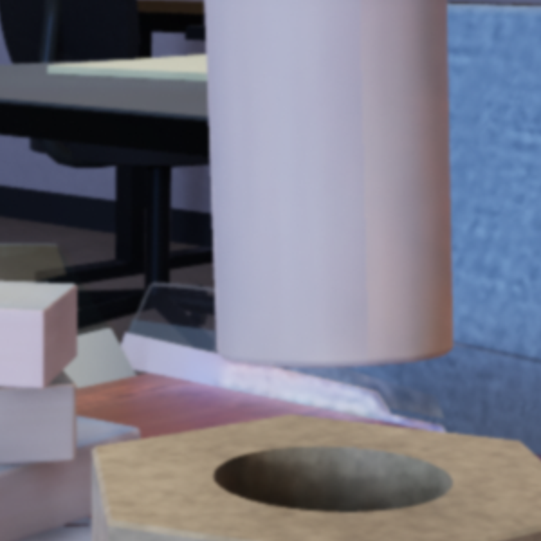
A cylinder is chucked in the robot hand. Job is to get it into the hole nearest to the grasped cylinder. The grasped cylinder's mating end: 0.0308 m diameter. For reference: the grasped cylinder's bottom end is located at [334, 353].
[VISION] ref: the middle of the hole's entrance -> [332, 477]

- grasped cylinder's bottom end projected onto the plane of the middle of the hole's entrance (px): [330, 477]
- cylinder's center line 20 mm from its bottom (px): [331, 197]
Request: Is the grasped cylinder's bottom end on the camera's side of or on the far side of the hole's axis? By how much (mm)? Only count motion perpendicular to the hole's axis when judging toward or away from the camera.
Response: 0.0 mm
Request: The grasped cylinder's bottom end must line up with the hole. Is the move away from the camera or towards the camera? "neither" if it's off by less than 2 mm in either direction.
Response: neither
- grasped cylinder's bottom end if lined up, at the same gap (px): [336, 353]
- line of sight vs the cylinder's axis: 83°
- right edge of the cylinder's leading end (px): [453, 351]
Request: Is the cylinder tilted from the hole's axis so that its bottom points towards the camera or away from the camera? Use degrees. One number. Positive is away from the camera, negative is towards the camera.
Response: -5
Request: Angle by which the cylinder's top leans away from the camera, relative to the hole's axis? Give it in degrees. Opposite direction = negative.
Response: 5
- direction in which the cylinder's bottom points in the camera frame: [0.03, 0.99, 0.12]
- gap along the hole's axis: 16.4 mm
